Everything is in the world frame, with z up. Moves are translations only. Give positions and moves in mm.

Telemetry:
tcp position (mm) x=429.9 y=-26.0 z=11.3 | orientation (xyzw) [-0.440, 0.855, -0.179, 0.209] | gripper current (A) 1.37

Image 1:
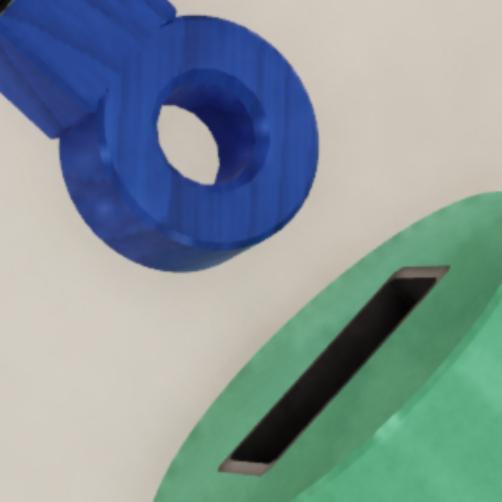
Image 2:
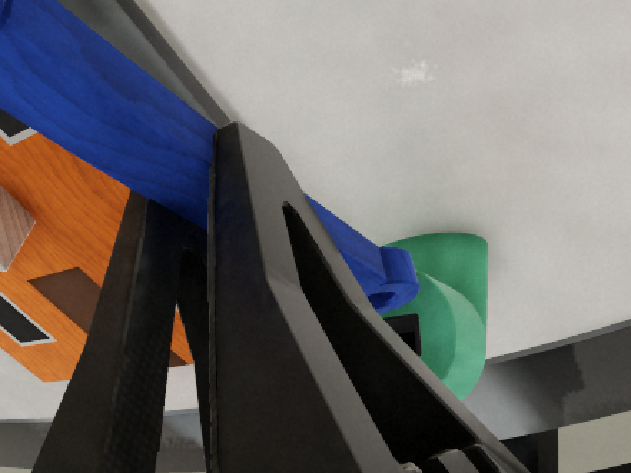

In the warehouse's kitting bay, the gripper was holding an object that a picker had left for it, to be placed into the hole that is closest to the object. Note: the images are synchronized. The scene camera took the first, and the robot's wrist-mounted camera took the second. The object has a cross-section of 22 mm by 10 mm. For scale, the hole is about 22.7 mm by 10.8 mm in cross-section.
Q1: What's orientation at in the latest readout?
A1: [-0.440, 0.855, -0.179, 0.209]
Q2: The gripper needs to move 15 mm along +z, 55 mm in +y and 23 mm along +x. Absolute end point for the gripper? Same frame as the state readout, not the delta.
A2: x=452.9 y=29.0 z=26.3
